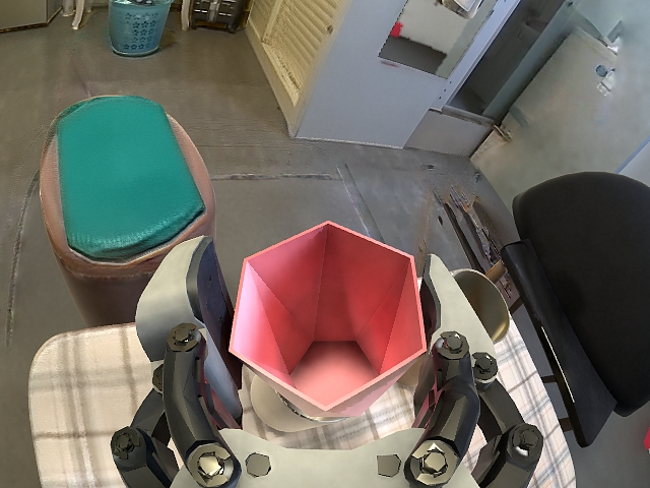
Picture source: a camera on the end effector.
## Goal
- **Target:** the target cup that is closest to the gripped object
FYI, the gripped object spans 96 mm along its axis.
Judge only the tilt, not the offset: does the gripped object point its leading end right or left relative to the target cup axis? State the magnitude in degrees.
right, 24 degrees
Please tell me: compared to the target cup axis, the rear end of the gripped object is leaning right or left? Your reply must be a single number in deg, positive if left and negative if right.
24
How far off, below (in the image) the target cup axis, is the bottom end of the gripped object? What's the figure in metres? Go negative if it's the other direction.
0.011
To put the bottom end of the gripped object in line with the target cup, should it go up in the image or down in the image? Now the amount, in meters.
up, 0.011 m
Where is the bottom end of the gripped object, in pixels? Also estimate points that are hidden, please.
[334, 377]
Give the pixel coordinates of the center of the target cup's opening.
[324, 368]
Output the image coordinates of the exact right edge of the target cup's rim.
[372, 372]
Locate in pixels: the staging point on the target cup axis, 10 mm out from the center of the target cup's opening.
[329, 363]
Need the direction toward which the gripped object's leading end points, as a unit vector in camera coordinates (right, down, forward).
[0.05, 0.61, 0.79]
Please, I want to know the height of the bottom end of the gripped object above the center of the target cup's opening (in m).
0.019 m
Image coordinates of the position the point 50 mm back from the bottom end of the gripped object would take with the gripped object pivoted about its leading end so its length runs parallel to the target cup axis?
[375, 351]
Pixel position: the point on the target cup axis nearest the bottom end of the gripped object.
[335, 360]
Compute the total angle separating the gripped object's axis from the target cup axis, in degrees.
24 degrees
